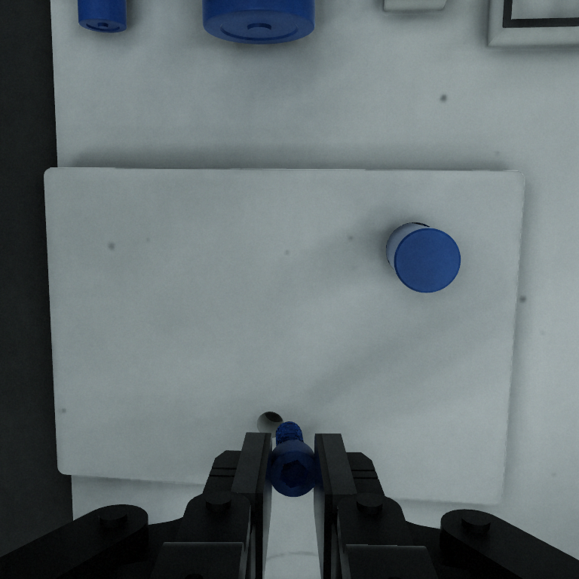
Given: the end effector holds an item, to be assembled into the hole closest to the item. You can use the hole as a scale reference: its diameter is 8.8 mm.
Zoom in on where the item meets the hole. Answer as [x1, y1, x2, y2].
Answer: [230, 350, 370, 490]
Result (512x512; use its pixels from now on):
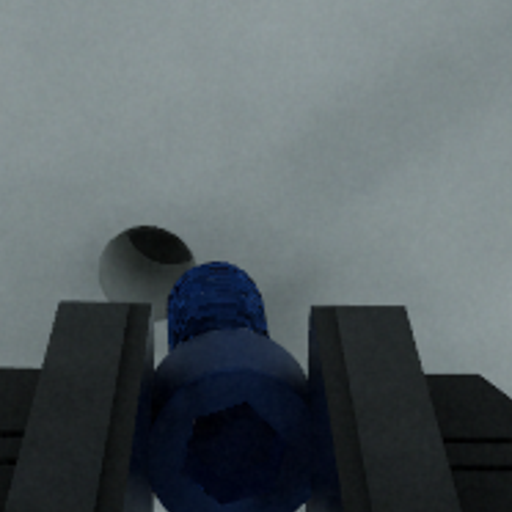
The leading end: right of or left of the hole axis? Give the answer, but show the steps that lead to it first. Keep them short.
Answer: Leading end at [215, 308], hole at [147, 274]
Gap along the axis ≈ 12.9 mm
Pushed straight in, it lands at [232, 252]
Its miss has a component of 72.2 px right
Scale that way ≈ 11.12 px/mm
Offset = 72.2 / 11.12 = 6.5 mm
Answer: right
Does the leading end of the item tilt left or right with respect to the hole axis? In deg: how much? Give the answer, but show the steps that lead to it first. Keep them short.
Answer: Leading end at [215, 308]
20 mm back along its center line: [227, 410]
If it were straight, that would be at [183, 412]
The difference has a component of 41.1 px right
At about 13.5 px/mm, that's 41.1 / 13.5 = 3.0 mm
Its rear end leans asin(3.0 / 20) = 9° that way, so its leading end points left
Answer: 9° left
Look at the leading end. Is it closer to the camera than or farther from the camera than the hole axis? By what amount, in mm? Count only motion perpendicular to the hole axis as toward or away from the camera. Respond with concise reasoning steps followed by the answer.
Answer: Leading end at [215, 308], hole at [147, 274]
Gap along the axis ≈ 12.9 mm
Pushed straight in, it lands at [232, 252]
Its miss has a component of 50.5 px closer to the camera
Scale that way ≈ 10.5 px/mm
Offset = 50.5 / 10.5 = 4.8 mm
Answer: 4.8 mm closer
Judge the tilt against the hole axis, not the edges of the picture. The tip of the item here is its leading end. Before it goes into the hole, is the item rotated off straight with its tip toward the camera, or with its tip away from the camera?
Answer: It's rotated with its tip away from the camera.
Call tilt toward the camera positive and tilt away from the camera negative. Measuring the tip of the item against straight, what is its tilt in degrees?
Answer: -4°
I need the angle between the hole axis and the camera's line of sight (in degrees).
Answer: 23
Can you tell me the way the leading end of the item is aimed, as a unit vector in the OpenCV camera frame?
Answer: [-0.05, -0.13, 0.99]
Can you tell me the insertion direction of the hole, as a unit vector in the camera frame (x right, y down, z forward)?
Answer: [0.12, -0.14, 0.98]
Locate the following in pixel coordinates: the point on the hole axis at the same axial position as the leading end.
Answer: [124, 331]
